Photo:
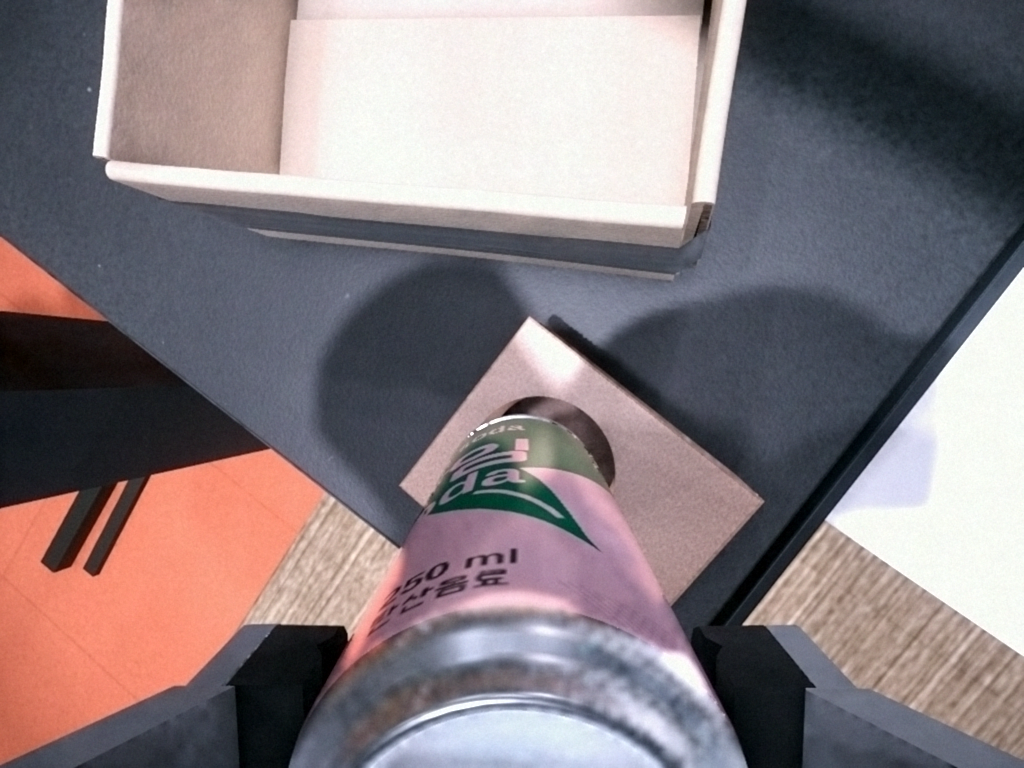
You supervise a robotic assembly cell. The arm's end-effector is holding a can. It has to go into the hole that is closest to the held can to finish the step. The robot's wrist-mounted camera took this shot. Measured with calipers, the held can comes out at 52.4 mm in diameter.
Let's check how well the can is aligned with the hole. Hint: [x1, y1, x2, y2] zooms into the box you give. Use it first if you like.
[80, 158, 690, 768]
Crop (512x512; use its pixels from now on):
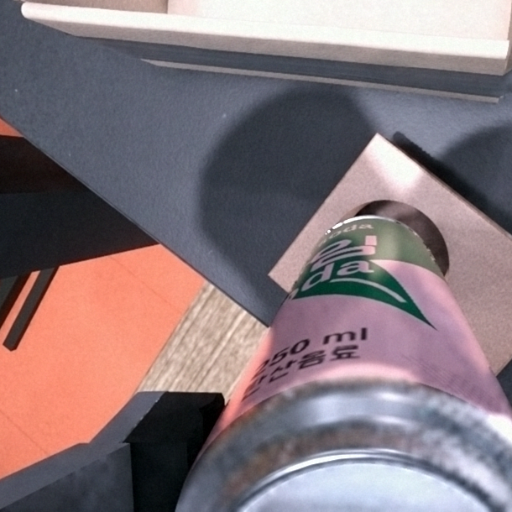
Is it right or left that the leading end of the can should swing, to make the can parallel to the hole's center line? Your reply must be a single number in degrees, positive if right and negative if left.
+10
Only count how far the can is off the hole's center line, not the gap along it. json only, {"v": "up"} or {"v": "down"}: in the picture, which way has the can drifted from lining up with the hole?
{"v": "down"}
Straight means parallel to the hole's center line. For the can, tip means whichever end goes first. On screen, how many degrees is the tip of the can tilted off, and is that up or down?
5°, up
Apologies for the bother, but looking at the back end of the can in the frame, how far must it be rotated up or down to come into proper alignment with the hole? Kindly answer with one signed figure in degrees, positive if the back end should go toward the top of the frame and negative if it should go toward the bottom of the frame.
+5°
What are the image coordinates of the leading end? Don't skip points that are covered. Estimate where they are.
[370, 278]
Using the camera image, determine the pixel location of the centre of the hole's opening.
[385, 263]
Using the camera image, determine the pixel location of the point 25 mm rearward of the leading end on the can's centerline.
[370, 300]
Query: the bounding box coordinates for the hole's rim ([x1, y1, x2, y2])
[324, 200, 448, 325]
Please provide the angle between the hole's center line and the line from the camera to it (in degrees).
13
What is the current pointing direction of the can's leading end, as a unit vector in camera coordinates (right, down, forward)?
[0.02, -0.11, 0.99]
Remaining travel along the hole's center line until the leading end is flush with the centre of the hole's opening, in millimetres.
Hard to tell from nearly end-on: about 0 to 19 mm. A side view would help.
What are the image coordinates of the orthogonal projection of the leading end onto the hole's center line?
[379, 269]
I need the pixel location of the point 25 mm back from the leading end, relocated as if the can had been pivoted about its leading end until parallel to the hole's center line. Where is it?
[358, 293]
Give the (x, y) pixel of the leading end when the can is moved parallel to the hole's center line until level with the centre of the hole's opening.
[376, 271]
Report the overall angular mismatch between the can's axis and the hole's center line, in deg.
11
